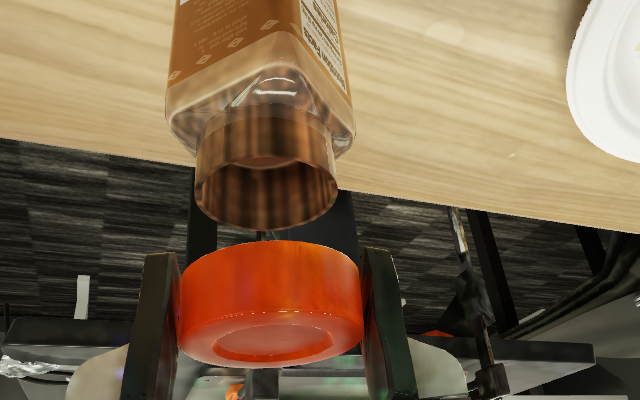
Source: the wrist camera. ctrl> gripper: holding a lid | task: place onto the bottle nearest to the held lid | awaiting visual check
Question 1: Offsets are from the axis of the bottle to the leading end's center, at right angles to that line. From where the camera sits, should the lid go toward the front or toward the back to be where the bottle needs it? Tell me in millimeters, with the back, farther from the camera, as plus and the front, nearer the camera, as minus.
-7.8 mm
